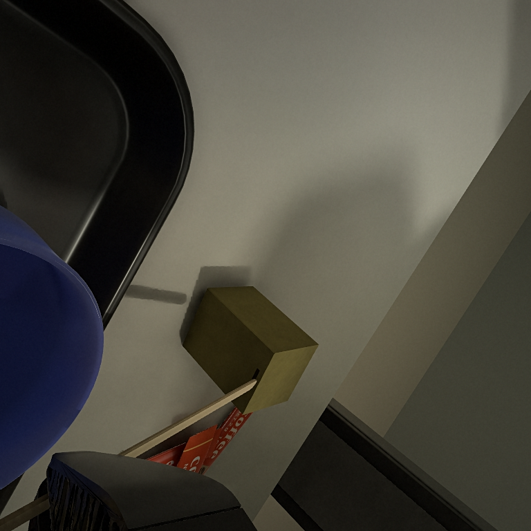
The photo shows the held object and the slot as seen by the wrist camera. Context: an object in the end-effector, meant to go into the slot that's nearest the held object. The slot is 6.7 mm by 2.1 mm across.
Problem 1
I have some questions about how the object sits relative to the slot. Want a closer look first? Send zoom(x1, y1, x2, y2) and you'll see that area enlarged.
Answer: zoom(180, 320, 280, 420)
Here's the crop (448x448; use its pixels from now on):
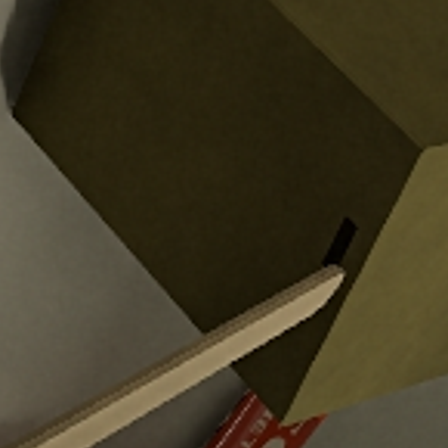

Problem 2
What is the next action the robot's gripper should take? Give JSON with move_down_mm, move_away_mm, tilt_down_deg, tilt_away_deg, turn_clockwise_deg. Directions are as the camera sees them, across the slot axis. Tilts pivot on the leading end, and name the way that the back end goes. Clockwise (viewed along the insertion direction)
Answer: {"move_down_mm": -3.6, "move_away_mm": -0.2, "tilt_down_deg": -7, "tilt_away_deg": 16, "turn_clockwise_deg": -4}
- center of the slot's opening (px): (339, 245)
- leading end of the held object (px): (332, 283)
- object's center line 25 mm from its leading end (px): (221, 347)
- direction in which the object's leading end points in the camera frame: [0.40, -0.02, 0.92]
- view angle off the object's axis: 29°
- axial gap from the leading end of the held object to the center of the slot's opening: 2 mm
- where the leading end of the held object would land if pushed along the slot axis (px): (346, 279)
